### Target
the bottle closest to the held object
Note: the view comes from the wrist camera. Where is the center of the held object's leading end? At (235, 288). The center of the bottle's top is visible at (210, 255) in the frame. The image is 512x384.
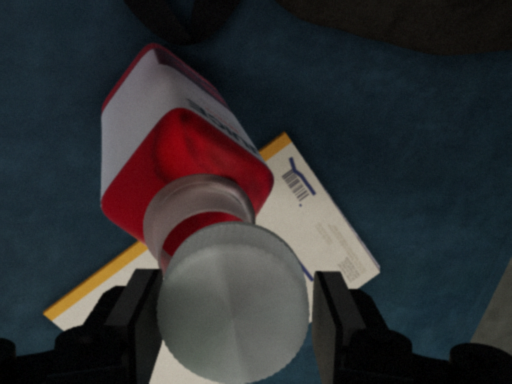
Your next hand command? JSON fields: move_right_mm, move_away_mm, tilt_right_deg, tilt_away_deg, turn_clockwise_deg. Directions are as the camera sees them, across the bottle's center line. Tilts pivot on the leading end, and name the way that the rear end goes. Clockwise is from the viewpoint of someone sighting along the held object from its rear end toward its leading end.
{"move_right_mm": -4.0, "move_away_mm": 2.1, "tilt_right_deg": 10, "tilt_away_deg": 15, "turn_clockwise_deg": 0}
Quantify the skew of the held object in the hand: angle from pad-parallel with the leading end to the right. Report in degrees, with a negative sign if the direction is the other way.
0
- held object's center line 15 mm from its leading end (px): (234, 311)
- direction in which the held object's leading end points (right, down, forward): [-0.01, -0.25, 0.97]
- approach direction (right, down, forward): [-0.25, -0.42, 0.87]
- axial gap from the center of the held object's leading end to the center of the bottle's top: 24 mm
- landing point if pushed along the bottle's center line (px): (220, 246)
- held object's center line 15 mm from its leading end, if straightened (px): (247, 320)
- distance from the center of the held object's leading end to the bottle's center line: 5 mm
